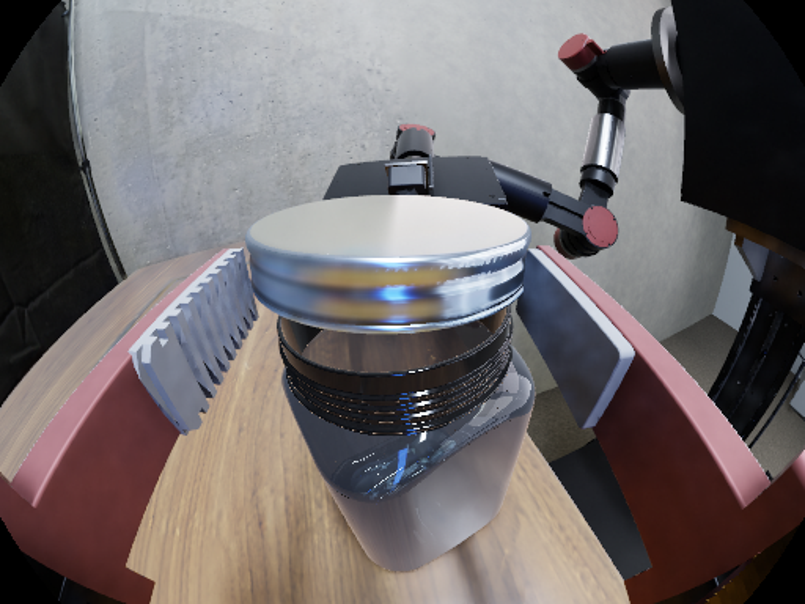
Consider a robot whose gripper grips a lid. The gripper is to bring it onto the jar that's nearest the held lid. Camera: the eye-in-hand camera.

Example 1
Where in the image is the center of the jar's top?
(391, 297)
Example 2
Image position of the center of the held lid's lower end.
(389, 263)
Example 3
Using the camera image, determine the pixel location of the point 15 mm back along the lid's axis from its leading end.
(388, 215)
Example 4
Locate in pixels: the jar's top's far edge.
(387, 258)
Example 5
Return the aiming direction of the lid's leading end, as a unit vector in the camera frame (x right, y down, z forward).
[0.00, 0.89, 0.46]
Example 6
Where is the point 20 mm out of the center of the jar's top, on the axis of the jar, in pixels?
(385, 238)
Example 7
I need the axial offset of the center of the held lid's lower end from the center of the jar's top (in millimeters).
11.8 mm
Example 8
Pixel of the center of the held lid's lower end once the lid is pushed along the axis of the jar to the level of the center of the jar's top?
(392, 297)
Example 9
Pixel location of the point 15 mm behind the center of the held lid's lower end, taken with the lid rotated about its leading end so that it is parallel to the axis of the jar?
(384, 215)
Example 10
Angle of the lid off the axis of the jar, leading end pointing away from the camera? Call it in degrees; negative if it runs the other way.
0
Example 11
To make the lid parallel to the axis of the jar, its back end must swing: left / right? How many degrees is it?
left, 5°
